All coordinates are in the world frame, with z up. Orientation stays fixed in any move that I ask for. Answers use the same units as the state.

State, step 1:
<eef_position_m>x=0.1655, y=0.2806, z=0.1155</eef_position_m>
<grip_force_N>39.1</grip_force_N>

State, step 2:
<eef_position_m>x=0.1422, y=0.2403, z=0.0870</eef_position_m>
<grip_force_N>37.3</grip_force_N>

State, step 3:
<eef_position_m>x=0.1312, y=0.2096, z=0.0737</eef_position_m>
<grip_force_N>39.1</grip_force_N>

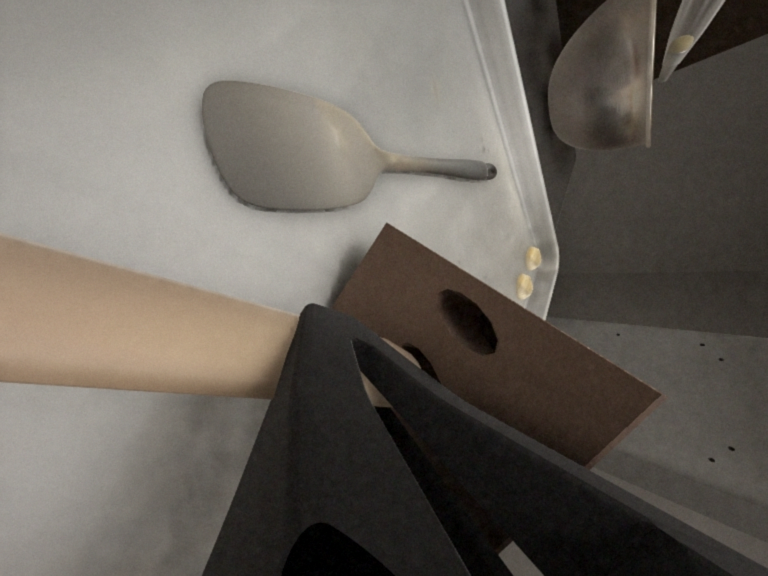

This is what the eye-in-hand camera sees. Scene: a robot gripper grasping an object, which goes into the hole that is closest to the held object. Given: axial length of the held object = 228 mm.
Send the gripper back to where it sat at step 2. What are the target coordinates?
x=0.1422, y=0.2403, z=0.0870
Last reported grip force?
39.1 N
